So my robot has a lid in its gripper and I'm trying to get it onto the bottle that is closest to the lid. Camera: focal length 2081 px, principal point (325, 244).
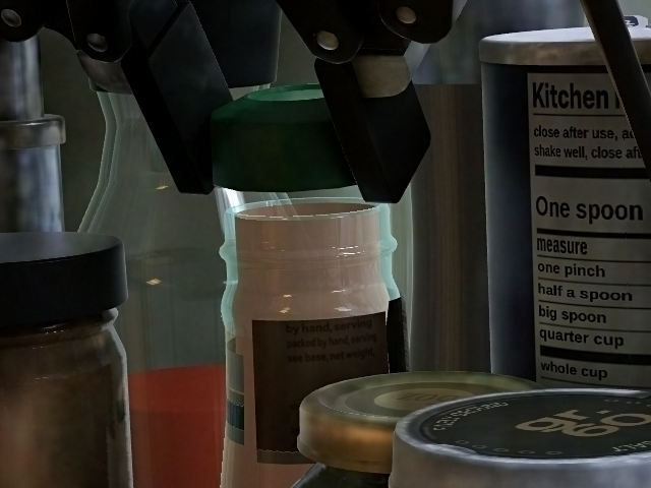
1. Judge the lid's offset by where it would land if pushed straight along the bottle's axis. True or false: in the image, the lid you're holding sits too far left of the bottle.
False
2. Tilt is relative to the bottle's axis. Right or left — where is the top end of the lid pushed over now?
It is pushed over to the left.
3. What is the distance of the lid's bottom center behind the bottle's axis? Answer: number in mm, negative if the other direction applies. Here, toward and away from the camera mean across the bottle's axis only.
2
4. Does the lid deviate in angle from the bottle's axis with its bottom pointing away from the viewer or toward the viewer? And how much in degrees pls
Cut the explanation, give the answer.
4° away
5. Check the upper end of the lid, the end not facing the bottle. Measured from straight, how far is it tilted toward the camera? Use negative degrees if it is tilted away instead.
4°
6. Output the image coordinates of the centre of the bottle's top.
(306, 206)
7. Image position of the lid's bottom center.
(308, 174)
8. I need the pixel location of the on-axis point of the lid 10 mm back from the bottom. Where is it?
(304, 127)
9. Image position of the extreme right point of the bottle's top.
(389, 202)
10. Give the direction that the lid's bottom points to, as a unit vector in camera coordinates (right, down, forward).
[0.08, 0.98, 0.21]
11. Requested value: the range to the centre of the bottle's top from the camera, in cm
43.9 cm
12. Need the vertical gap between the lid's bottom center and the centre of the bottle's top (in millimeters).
7
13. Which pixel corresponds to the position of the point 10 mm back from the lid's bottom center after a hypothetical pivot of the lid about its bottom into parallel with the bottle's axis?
(306, 126)
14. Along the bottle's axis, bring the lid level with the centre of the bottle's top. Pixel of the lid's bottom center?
(309, 205)
